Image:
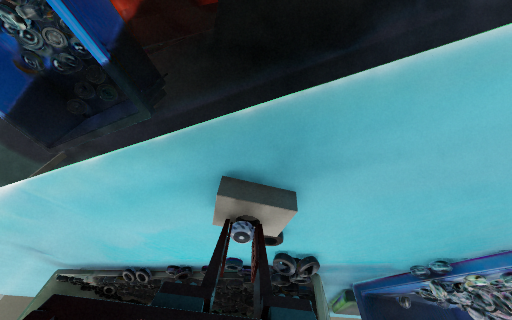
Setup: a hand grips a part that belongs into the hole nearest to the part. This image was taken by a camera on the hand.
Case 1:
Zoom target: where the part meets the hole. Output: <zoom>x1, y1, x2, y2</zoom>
<zoom>200, 160, 300, 260</zoom>
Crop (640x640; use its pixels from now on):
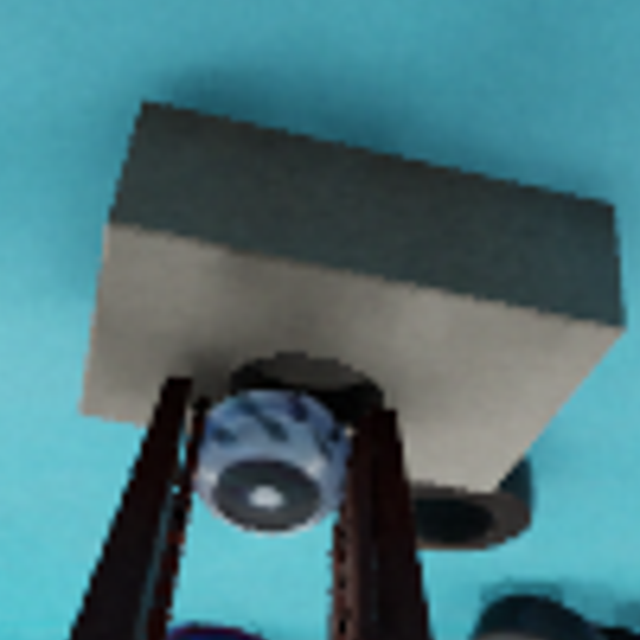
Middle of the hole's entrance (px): [305, 394]
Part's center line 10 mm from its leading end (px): [268, 486]
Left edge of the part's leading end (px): [209, 421]
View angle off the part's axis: 50 degrees
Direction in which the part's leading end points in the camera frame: [0.04, -0.48, 0.87]
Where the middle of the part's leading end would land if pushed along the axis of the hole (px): [279, 402]
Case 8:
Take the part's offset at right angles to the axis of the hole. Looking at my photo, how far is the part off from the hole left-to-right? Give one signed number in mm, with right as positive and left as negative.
-3.9 mm
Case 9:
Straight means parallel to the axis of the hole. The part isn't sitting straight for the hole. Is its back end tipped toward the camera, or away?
Toward
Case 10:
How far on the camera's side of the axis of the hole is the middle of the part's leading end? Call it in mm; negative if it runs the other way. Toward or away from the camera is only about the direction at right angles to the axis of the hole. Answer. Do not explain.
-3.8
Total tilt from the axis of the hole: 15 degrees
